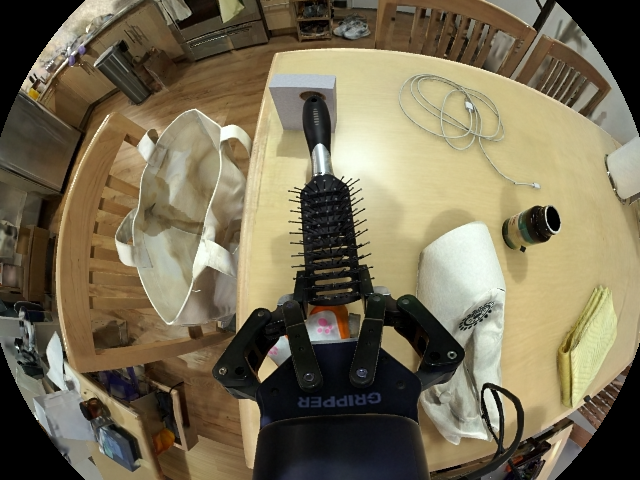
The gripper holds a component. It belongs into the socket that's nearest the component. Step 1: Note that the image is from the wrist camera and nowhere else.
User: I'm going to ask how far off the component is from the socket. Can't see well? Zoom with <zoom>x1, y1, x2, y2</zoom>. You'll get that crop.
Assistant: <zoom>260, 50, 360, 150</zoom>
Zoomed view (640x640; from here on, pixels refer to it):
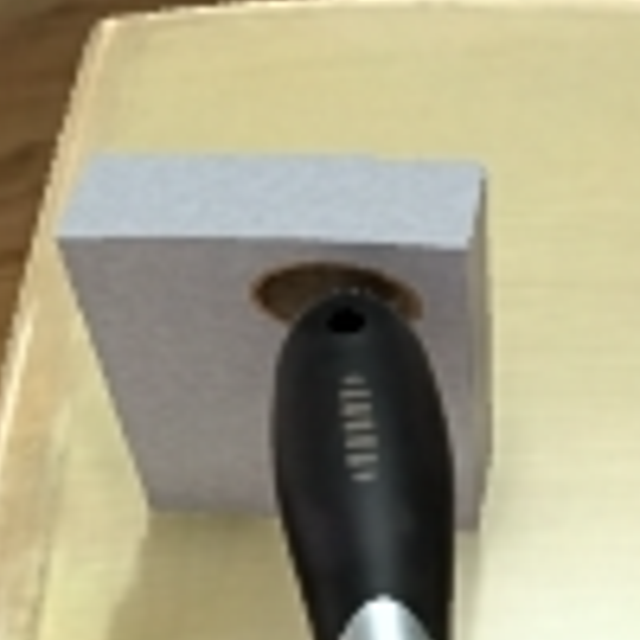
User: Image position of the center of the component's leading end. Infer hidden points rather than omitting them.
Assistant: (342, 297)
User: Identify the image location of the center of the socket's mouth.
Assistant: (335, 300)
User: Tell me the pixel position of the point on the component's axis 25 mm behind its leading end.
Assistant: (356, 392)
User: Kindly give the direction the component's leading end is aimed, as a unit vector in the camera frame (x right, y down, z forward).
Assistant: [-0.11, -0.98, 0.19]
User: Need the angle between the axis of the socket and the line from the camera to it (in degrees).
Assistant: 46.0
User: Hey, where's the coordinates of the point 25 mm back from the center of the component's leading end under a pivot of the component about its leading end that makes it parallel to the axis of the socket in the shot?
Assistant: (315, 393)
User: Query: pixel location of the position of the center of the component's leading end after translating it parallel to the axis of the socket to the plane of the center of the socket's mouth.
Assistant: (346, 283)
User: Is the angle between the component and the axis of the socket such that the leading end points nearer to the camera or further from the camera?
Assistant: further
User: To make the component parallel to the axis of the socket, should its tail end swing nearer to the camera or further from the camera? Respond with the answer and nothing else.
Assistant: further
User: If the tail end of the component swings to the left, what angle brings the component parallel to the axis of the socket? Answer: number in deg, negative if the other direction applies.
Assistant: +15.2
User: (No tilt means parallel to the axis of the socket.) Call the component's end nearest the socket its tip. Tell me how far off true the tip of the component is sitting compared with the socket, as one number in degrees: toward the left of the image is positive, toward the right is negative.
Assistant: 15.2°
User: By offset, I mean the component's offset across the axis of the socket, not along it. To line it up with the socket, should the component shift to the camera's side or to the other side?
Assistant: the other side
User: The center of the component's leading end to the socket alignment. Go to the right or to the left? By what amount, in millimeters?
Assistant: 1.1 mm left
